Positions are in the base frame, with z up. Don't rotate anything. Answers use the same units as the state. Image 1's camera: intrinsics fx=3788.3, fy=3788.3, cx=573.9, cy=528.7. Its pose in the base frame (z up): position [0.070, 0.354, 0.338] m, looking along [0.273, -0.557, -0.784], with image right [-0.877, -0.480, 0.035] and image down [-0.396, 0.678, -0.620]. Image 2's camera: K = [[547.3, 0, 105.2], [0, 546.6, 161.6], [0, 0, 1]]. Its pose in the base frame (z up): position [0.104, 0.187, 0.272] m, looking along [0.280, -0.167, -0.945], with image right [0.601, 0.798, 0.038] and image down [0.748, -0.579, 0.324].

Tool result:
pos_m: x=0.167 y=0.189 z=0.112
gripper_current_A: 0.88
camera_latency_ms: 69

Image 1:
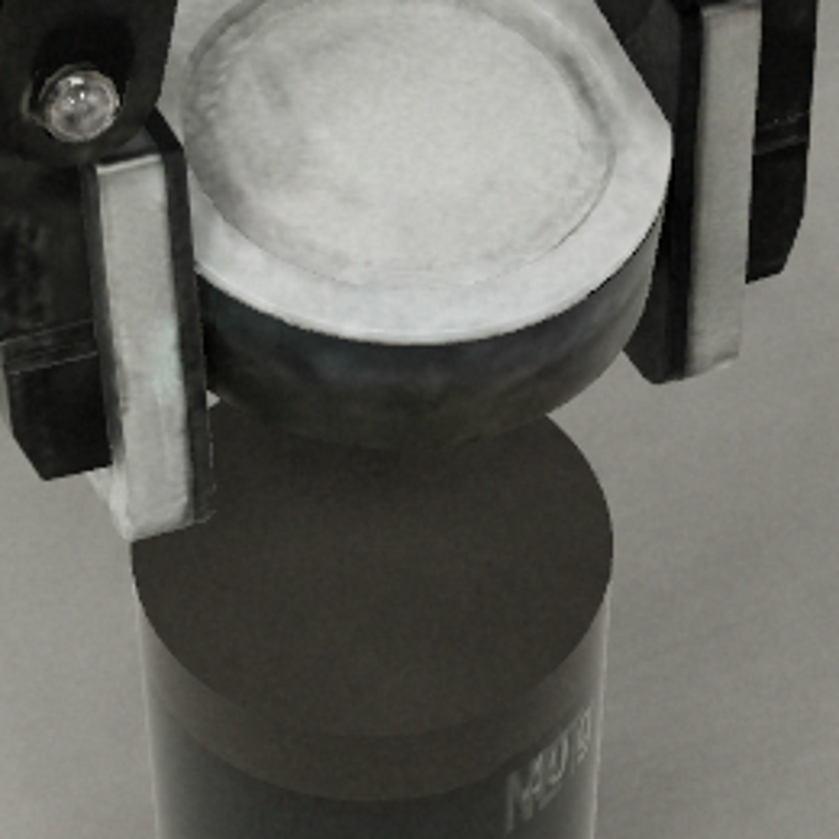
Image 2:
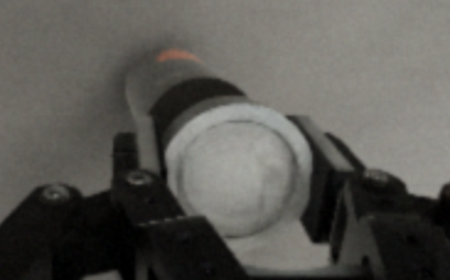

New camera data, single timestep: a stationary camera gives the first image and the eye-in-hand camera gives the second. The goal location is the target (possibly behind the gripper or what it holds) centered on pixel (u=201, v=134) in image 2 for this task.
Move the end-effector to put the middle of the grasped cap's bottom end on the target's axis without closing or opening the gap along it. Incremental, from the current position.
x=0.002 y=0.000 z=0.000
